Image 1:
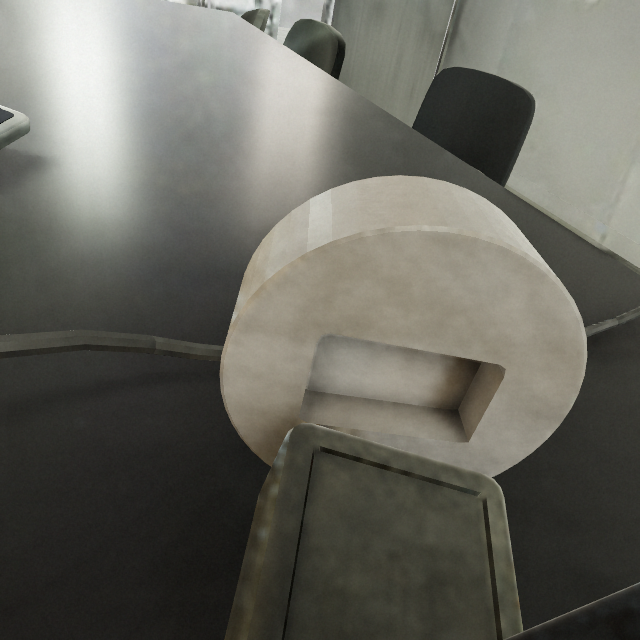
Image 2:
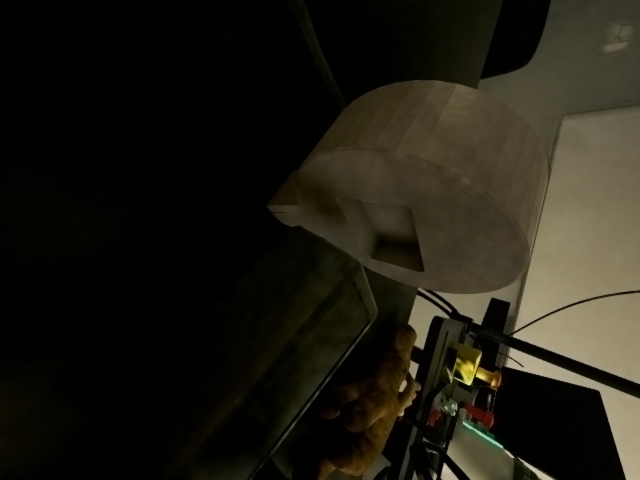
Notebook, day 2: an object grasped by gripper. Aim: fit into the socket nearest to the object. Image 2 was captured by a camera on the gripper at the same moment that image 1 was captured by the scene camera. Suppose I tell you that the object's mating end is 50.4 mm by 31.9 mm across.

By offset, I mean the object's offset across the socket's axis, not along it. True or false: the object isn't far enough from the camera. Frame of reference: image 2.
True
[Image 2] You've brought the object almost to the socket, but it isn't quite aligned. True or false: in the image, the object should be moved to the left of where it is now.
False
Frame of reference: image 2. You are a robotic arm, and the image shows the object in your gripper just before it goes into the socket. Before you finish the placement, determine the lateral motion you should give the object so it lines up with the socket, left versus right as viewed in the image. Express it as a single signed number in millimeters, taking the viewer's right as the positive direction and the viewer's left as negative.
+9 mm
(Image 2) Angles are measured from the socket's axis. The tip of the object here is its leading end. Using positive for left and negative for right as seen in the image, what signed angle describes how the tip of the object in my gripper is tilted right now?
-11°
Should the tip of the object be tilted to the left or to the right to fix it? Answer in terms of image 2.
The tip should be tilted to the left.
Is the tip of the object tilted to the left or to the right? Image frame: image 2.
The tip is tilted to the right.
